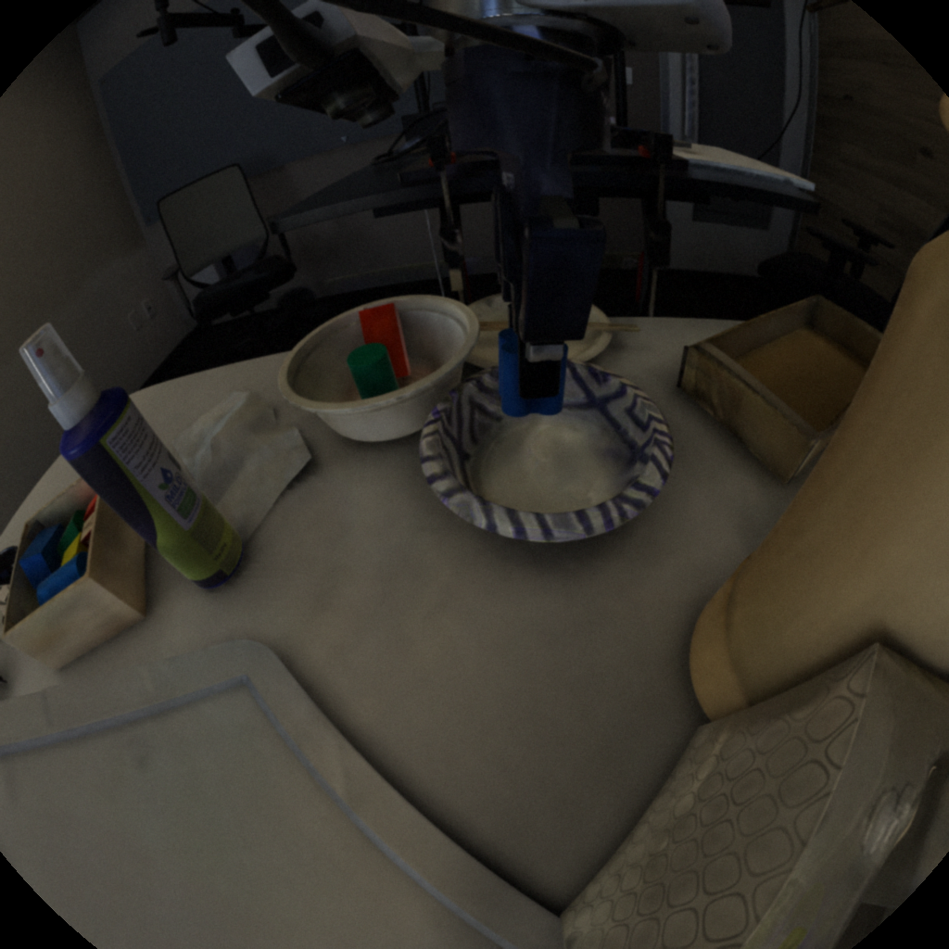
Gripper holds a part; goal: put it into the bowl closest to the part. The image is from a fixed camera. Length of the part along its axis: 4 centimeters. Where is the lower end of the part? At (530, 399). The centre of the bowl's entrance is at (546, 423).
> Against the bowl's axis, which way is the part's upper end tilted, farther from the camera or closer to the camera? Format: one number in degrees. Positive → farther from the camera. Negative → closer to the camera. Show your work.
If it were straight, the part would be seen about 50° from end-on
It's seen about 57° from end-on
Its upper end leans 57 - 50 = 7° farther from the camera, so its leading end points closer to the camera
So: 7

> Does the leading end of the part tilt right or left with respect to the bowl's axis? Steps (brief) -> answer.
Leading end at (530, 399)
10 mm back along its center line: (530, 385)
If it were straight, that would be at (529, 386)
The difference has a component of 1.1 px right
At about 1.7 px/mm, that's 1.1 / 1.7 = 0.6 mm
Its upper end leans asin(0.6 / 10) = 3° that way, so its leading end points left
So: left

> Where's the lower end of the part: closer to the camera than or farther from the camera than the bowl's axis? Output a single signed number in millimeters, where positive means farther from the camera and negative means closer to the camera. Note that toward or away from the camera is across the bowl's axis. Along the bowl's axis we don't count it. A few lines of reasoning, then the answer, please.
Leading end at (530, 399), bowl at (546, 423)
Gap along the axis ≈ 5.3 mm
Pushed straight in, it lands at (530, 406)
Its miss has a component of 17.5 px farther from the camera
Scale that way ≈ 1.11 px/mm
Offset = 17.5 / 1.11 = 15.8 mm
So: 15.8

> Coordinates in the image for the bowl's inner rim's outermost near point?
(549, 513)

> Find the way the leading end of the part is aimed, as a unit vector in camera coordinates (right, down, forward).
[0.05, 0.73, 0.68]

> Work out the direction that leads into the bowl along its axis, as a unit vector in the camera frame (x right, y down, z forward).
[0.12, 0.64, 0.75]

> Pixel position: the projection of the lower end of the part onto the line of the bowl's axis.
(546, 416)

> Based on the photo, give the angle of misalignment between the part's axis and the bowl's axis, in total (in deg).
8°
